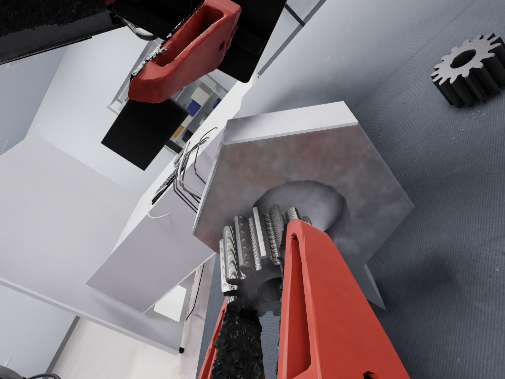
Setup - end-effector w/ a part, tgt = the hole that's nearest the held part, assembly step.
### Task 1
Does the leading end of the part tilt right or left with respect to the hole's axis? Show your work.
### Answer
Leading end at (266, 238)
20 mm back along its center line: (274, 277)
If it were straight, that would be at (268, 274)
The difference has a component of 6.1 px right
At about 2.55 px/mm, that's 6.1 / 2.55 = 2.4 mm
Its back end leans asin(2.4 / 20) = 7° that way, so its leading end points left
So: left
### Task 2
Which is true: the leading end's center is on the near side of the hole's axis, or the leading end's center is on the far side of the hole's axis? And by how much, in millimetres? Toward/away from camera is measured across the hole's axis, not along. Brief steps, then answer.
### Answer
Leading end at (266, 238), hole at (299, 221)
Gap along the axis ≈ 4.0 mm
Pushed straight in, it lands at (266, 232)
Its miss has a component of 7.9 px to the far side
Scale that way ≈ 1.67 px/mm
Offset = 7.9 / 1.67 = 4.7 mm
So: 4.7 mm to the far side
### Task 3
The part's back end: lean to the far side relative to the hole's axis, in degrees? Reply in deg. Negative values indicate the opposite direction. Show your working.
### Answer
If it were straight, the part would be seen about 44° from end-on
It's seen about 50° from end-on
Its back end leans 50 - 44 = 6° to the far side, so its leading end points to the near side
So: 6
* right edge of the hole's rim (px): (349, 216)
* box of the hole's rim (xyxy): [249, 179, 349, 256]
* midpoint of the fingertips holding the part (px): (261, 255)
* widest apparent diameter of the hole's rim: 101 px
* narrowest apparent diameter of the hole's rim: 76 px
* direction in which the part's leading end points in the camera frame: [-0.12, -0.63, 0.77]
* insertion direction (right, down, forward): [0.01, -0.57, 0.82]
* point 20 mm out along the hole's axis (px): (304, 255)
